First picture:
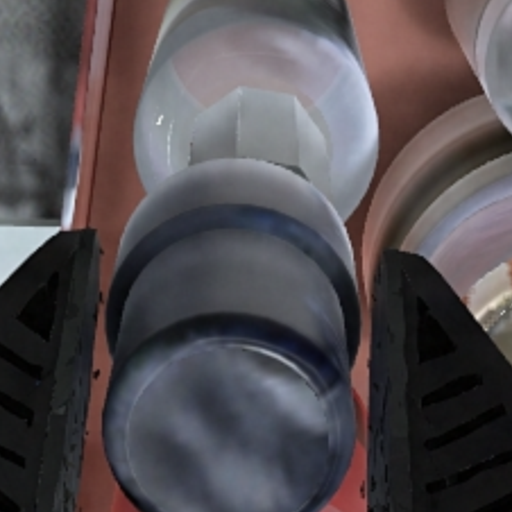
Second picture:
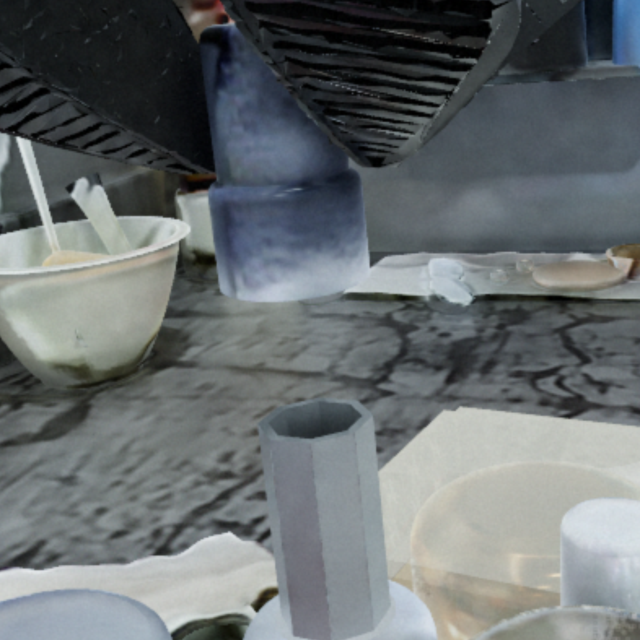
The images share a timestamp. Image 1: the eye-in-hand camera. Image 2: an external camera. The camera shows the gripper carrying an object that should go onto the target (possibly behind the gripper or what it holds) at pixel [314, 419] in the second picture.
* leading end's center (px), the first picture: (235, 271)
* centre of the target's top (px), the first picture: (254, 233)
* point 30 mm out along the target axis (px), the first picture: (252, 343)
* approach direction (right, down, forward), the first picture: [0.04, -0.33, 0.94]
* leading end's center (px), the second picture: (295, 279)
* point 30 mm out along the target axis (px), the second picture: (292, 212)
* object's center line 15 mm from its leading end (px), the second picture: (283, 173)
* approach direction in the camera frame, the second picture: [0.08, 0.97, 0.25]
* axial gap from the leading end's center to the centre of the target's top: 19.9 mm
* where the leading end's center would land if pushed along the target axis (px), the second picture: (310, 411)
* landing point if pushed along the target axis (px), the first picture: (237, 206)
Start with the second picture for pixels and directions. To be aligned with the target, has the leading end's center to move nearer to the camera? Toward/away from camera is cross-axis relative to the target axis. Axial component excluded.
yes
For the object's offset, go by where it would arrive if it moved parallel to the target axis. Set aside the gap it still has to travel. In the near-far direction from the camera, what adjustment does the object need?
Move it nearer the camera.
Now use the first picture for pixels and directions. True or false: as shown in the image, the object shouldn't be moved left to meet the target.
True
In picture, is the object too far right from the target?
No
